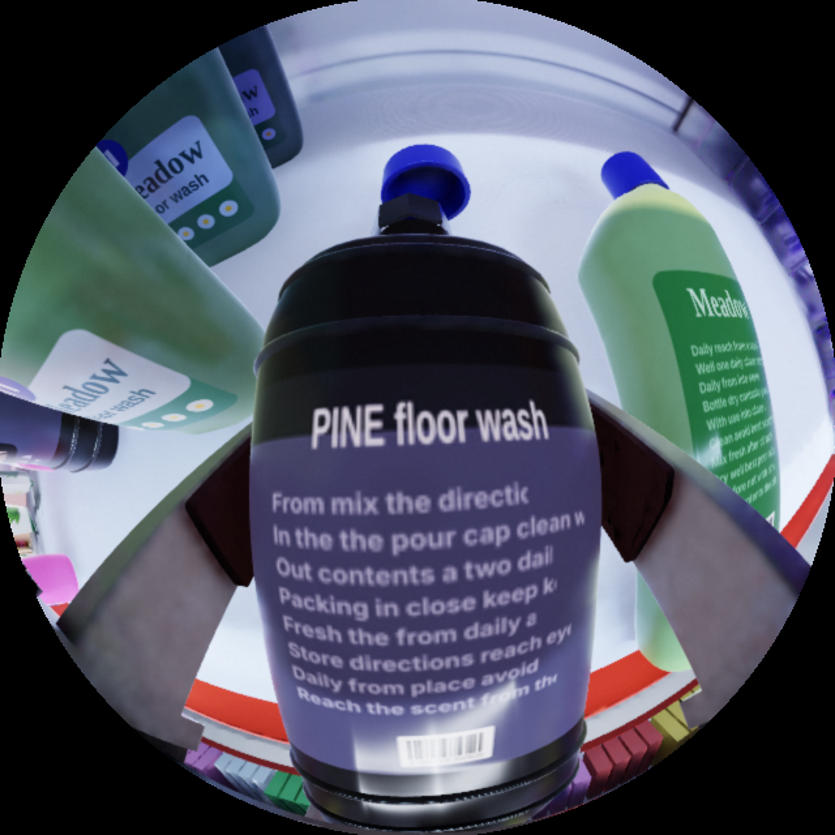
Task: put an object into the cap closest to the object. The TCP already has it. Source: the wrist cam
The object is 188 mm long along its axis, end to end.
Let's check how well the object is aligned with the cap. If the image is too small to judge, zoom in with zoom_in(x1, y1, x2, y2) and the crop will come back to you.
zoom_in(180, 0, 640, 460)
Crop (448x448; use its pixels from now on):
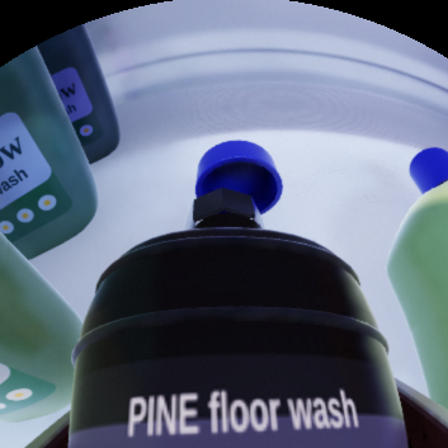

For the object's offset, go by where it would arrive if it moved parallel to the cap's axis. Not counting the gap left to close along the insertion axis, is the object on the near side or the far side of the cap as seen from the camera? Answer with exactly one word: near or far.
far

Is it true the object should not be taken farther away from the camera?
Yes

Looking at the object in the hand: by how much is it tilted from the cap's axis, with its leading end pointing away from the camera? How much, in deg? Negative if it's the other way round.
9

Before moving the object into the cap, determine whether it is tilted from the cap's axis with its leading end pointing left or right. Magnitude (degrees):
0 degrees
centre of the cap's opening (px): (239, 191)
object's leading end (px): (223, 218)
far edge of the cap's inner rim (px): (241, 217)
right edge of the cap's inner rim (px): (277, 189)
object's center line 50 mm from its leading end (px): (230, 328)
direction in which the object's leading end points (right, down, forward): [-0.05, -0.95, 0.31]
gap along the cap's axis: 10.8 mm
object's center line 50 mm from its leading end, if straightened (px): (233, 341)
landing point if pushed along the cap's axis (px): (222, 200)
